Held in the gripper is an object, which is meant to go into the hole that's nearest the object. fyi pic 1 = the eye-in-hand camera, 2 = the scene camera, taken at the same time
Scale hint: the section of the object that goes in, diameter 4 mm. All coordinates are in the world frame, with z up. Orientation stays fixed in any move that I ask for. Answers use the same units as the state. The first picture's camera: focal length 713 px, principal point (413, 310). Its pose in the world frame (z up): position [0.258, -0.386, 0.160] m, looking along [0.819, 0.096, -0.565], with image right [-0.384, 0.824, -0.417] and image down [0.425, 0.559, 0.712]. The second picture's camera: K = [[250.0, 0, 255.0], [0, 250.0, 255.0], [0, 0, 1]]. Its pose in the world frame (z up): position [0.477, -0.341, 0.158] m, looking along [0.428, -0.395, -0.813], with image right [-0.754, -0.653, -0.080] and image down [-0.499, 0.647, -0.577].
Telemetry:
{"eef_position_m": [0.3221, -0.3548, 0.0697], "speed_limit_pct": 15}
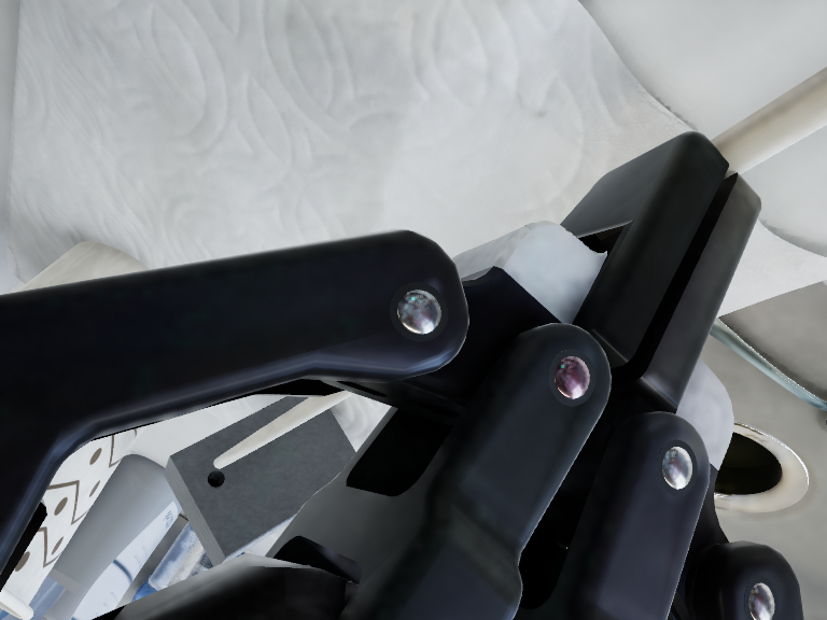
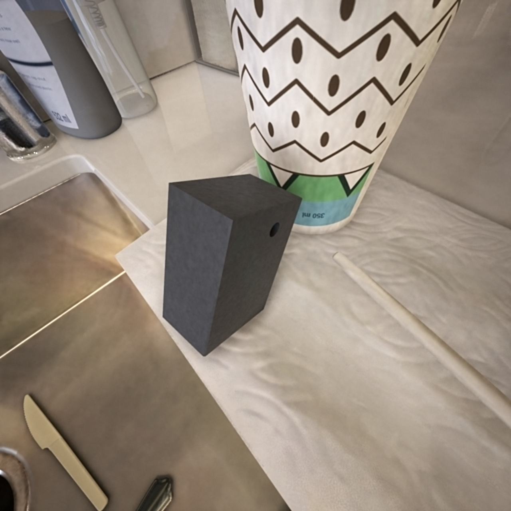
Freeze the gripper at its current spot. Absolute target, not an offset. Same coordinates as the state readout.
[0.3221, -0.3548, 0.0697]

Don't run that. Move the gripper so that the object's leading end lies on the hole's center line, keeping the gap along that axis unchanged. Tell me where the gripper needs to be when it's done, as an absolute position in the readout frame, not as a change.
[0.3221, -0.3531, 0.0679]

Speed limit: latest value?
15%
